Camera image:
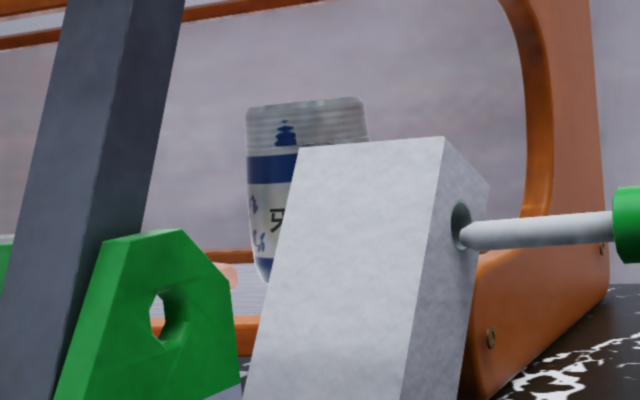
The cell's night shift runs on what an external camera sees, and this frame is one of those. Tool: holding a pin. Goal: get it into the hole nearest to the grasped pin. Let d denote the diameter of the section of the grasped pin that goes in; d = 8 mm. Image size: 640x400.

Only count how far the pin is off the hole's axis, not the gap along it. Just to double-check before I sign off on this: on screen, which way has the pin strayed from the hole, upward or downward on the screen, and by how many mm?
Downward, 3 mm
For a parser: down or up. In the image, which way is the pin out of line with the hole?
down
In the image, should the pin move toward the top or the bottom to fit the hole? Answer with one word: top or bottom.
top
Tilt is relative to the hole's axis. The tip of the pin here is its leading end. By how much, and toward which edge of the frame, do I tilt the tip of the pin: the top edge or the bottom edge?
3° toward the top edge
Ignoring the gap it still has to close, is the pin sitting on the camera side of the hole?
Yes
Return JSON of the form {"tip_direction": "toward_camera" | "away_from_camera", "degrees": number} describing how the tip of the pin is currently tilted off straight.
{"tip_direction": "toward_camera", "degrees": 7}
